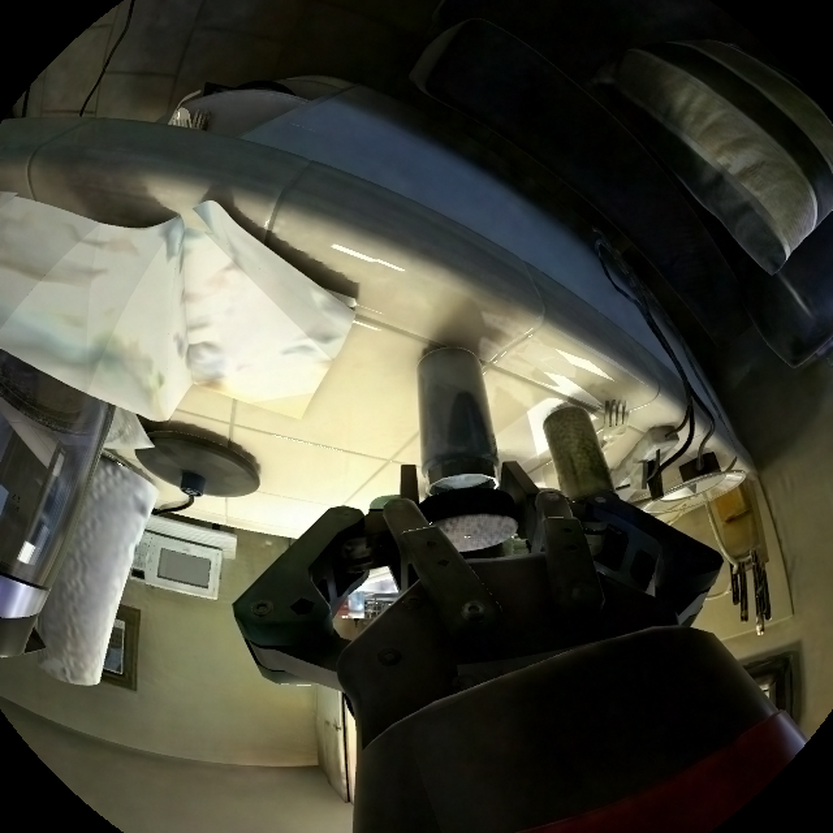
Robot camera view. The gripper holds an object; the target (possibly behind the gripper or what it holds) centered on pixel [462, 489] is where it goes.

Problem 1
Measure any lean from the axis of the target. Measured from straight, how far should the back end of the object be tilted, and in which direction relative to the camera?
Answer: 6°, away from the camera

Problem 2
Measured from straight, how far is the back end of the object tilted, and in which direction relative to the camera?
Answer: 6°, toward the camera

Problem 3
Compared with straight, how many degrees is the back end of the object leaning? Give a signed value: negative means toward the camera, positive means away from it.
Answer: -6°

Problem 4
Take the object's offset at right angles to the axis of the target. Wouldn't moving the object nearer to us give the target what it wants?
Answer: No

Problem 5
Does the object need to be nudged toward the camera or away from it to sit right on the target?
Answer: Away from it

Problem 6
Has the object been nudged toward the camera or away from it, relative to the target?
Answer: Toward it
